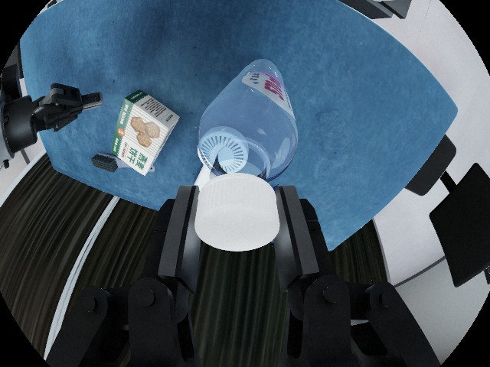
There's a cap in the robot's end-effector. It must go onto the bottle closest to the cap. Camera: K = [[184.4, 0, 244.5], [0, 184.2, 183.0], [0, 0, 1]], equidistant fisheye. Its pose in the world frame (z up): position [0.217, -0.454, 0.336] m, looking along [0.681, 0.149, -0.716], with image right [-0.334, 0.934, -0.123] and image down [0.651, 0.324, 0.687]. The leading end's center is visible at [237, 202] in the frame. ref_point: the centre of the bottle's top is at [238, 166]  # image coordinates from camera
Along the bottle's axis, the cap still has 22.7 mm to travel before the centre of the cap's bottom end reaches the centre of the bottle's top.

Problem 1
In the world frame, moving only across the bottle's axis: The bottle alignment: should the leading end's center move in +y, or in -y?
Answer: -y
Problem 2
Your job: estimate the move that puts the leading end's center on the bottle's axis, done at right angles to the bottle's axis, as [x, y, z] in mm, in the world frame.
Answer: [0.4, -2.8, 0.0]
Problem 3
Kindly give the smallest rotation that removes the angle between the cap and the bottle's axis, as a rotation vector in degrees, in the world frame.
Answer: [8, 4, 0]
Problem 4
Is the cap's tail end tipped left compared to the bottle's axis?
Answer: No
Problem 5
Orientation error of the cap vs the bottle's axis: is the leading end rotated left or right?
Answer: Left
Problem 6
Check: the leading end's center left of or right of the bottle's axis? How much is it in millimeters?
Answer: Right, 2.8 mm
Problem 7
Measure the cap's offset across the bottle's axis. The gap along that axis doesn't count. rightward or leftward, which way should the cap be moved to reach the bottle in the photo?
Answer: leftward
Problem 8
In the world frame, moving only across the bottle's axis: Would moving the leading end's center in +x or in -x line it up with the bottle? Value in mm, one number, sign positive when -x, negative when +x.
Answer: -0.4
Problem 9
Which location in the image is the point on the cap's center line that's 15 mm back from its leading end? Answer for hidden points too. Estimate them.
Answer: [237, 233]
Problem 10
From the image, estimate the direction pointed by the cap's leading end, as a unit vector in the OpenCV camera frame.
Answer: [-0.03, -0.68, 0.73]
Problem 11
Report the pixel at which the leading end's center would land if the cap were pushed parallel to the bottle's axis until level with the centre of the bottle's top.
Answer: [244, 168]
